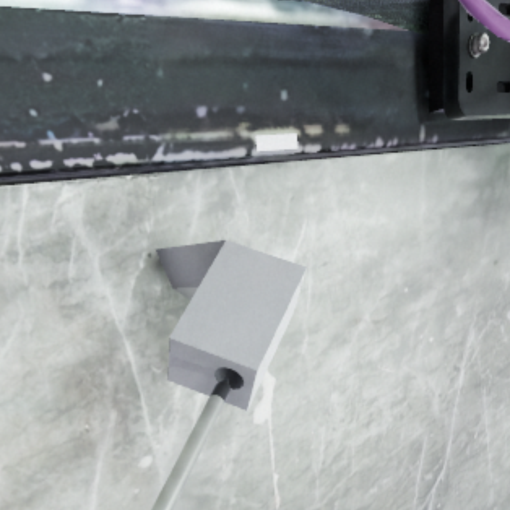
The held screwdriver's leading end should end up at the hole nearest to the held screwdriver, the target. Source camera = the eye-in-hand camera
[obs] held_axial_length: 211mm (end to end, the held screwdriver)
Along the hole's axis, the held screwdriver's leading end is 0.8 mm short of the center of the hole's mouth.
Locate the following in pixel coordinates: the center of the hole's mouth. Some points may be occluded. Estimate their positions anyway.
[229, 378]

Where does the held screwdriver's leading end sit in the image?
[227, 379]

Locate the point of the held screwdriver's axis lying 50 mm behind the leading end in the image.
[183, 467]

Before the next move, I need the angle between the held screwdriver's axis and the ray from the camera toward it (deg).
39 deg

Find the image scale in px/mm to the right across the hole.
2.7

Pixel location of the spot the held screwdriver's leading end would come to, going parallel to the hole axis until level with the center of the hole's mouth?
[227, 377]

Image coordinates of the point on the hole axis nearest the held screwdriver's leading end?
[228, 380]

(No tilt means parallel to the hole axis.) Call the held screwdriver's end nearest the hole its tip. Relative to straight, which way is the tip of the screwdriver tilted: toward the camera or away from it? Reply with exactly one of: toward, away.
away

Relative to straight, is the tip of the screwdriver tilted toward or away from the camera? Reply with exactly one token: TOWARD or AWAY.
AWAY

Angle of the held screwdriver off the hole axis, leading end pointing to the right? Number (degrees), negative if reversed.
0

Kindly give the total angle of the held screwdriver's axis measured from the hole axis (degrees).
15 deg
